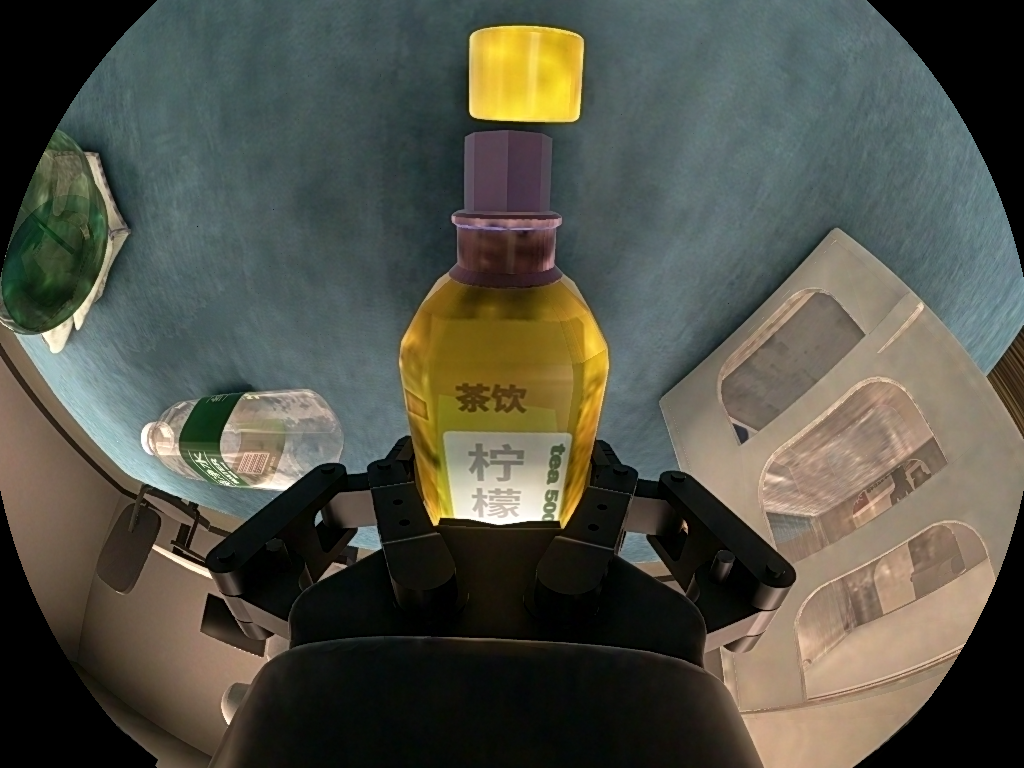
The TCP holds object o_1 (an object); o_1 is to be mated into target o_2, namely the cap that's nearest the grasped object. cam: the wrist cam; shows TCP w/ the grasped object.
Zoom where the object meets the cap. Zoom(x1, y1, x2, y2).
zoom(290, 100, 610, 420)
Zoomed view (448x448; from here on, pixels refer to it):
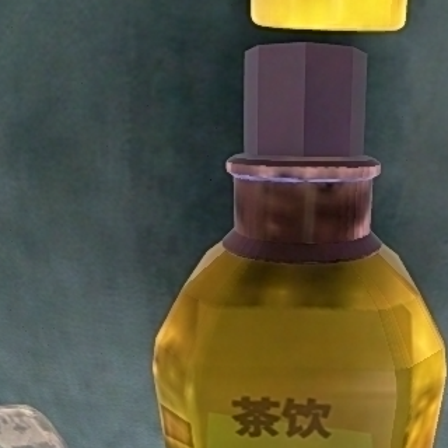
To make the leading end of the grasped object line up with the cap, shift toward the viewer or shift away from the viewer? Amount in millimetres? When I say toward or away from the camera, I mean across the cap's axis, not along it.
Can't tell exactly from this view: somewhere between 4 mm toward and 10 mm away. A closer look or another angle would help.
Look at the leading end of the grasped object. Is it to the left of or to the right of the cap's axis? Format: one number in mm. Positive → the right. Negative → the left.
-4
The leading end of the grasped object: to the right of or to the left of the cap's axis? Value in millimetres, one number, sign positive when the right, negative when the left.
-4
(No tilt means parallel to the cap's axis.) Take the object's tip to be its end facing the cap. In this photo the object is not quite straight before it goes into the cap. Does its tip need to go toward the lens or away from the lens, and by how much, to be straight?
Toward the lens, 15°
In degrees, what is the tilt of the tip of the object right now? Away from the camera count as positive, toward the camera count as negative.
+15°
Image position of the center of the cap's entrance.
(328, 23)
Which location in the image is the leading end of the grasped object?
(306, 50)
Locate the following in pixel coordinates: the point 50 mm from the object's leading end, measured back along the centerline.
(301, 278)
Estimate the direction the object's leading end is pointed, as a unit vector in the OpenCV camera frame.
[0.02, -0.85, -0.53]
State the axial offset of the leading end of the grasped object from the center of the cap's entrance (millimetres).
6 mm
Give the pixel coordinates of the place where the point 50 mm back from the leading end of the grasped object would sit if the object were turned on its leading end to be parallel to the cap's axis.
(303, 255)
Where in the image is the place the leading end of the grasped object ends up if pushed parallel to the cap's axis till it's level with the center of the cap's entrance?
(306, 23)
